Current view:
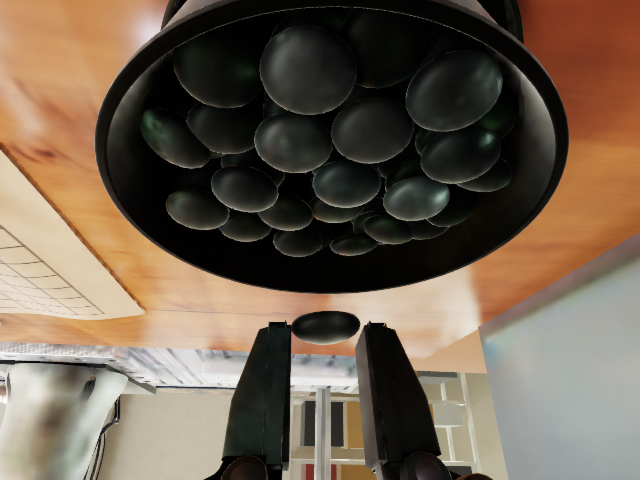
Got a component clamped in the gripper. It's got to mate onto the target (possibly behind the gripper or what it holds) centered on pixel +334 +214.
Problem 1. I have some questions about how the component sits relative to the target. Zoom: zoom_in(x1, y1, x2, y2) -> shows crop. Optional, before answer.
zoom_in(190, 110, 440, 360)
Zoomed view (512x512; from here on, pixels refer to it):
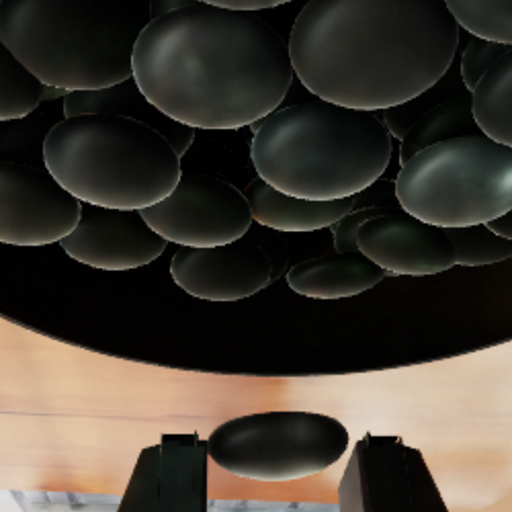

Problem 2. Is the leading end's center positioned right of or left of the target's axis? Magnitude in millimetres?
Left, 3.1 mm

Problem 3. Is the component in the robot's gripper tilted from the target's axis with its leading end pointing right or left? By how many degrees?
Left, 4°

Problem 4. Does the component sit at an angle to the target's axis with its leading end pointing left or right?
Left

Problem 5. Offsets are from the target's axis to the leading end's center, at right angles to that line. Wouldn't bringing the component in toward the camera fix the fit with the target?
No
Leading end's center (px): [277, 431]
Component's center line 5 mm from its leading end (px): [279, 464]
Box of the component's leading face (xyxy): [207, 407, 346, 451]
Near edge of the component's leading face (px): [276, 407]
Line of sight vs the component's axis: 73°
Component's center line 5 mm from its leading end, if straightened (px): [277, 464]
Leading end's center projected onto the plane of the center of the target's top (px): [278, 207]
